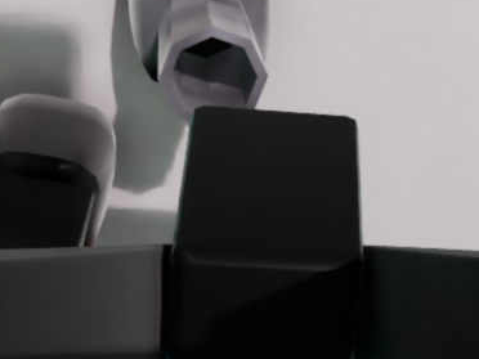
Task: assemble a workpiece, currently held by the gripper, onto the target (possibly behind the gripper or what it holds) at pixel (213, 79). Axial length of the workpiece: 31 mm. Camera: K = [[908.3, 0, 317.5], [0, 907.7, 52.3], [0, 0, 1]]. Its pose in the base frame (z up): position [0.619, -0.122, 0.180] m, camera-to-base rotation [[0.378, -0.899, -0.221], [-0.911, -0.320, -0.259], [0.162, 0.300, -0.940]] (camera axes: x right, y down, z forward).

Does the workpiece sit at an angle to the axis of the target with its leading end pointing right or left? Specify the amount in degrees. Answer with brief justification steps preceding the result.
Leading end at [269, 187]
30 mm back along its center line: [262, 333]
If it were straight, that would be at [307, 337]
The difference has a component of 44.0 px left
At about 11.43 px/mm, that's 44.0 / 11.43 = 3.8 mm
Its back end leans asin(3.8 / 30) = 7° that way, so its leading end points right
Answer: Right, 7°

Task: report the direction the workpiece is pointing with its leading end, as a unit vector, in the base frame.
[0.03, -0.13, -0.99]

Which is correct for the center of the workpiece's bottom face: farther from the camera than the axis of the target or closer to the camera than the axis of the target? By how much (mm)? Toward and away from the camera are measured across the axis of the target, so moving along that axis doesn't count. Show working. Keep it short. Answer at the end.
Leading end at [269, 187], target at [213, 79]
Gap along the axis ≈ 21.8 mm
Pushed straight on, it lands at [252, 120]
Its miss has a component of 48.7 px farther from the camera
Scale that way ≈ 6.66 px/mm
Offset = 48.7 / 6.66 = 7.3 mm
Answer: Farther, 7.3 mm

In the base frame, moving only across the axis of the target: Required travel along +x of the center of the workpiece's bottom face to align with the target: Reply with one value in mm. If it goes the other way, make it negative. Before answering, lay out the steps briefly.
Move right ≈ -4.2 mm, along [0.53, -0.85, 0.00]
Move farther from the camera ≈ -7.3 mm, along [-0.85, -0.53, 0.00]
x: -4.2 × 0.53 + -7.3 × -0.85 = 4.0 mm
Answer: 4.0

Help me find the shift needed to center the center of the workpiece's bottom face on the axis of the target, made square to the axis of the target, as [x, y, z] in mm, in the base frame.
[4.0, 7.4, 0.0]

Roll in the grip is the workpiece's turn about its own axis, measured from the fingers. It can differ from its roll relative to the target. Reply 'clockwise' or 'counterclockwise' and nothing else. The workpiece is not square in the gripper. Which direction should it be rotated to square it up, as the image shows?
counterclockwise

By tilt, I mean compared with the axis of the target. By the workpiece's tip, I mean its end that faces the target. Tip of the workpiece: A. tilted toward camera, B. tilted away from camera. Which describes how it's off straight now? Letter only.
B

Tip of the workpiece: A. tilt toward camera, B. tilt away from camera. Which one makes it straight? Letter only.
A

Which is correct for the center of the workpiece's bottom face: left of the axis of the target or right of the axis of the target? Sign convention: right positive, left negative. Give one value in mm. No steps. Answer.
4.2

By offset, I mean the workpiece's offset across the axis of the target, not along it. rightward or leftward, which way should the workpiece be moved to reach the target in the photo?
leftward
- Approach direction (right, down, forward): [-0.16, -0.30, 0.94]
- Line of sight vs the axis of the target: 19°
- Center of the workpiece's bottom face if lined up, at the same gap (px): [223, 140]
